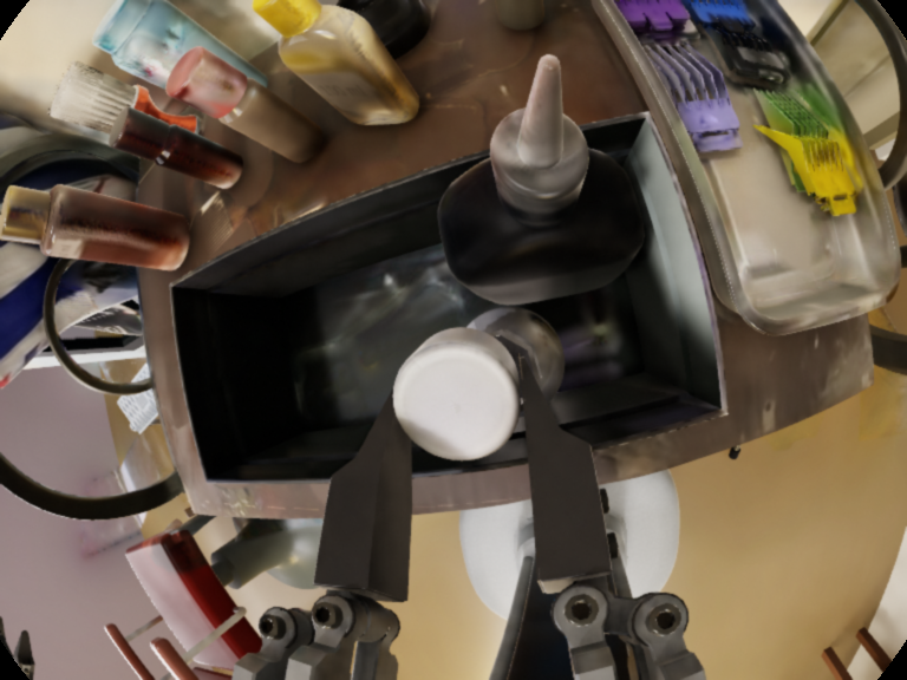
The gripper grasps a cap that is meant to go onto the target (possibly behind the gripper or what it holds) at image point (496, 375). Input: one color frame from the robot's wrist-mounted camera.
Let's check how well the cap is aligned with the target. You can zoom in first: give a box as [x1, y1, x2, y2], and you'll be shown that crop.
[310, 270, 560, 520]
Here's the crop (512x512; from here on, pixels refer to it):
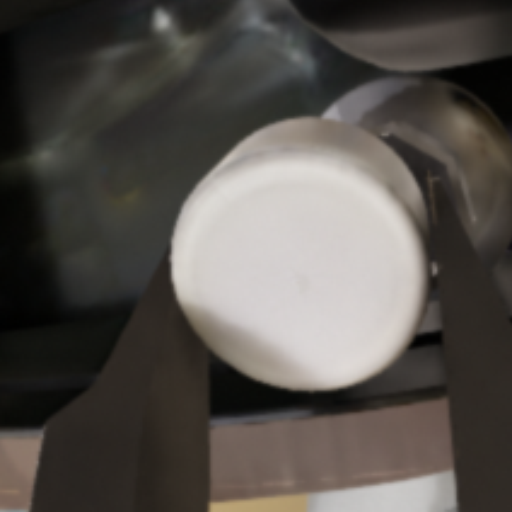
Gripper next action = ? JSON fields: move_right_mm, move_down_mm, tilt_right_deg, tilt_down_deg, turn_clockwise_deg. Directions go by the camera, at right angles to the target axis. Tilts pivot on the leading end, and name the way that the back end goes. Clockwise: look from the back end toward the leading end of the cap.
{"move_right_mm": 8.4, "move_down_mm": -1.0, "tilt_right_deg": -7, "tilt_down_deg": -11, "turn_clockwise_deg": 0}
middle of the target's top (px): (381, 216)
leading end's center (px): (316, 228)
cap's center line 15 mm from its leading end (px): (305, 269)
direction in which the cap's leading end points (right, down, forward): [0.12, -0.23, 0.97]
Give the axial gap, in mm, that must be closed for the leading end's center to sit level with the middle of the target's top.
Can't tell exactly from nearly end-on: about 3 to 16 mm. A look from the side would help.
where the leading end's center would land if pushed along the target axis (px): (326, 222)
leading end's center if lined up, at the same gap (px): (375, 222)
